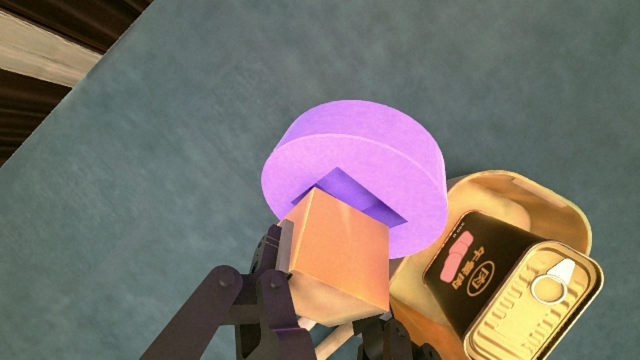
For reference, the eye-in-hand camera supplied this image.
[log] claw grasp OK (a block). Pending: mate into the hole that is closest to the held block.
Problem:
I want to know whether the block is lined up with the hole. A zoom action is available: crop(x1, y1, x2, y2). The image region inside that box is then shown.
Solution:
crop(200, 120, 440, 360)
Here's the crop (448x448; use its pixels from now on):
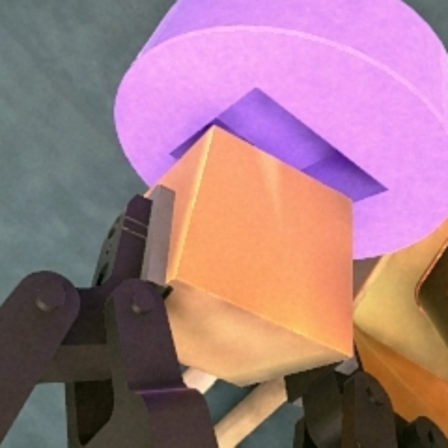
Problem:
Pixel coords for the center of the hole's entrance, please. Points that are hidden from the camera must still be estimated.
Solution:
(271, 170)
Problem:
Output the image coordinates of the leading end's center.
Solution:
(242, 196)
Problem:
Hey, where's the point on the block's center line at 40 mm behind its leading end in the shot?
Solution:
(224, 314)
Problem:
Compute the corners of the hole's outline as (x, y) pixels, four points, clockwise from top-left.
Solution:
(168, 153), (257, 85), (388, 189), (280, 231)
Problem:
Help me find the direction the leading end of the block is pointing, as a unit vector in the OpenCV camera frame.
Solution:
[0.15, -0.70, 0.70]
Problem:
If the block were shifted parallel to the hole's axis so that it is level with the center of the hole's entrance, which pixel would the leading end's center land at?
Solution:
(250, 171)
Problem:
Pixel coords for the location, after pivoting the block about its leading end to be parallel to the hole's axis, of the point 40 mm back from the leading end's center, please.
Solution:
(205, 311)
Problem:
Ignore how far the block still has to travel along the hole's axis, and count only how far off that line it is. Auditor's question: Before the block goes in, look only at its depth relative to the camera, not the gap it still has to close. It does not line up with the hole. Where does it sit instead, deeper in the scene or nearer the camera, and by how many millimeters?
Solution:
Deeper in the scene, 4 mm
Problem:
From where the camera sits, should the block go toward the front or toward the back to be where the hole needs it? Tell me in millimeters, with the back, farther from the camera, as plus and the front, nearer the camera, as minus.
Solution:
-4 mm
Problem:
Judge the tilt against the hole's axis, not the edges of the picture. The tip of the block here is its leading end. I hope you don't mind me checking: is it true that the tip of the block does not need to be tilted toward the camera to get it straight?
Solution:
No
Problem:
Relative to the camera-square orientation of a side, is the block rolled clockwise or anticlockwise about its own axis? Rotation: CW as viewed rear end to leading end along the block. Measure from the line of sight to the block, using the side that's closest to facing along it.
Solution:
Clockwise
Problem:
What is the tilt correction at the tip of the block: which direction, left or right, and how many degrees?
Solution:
Right, 8°
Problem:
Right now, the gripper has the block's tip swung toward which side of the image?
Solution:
Left
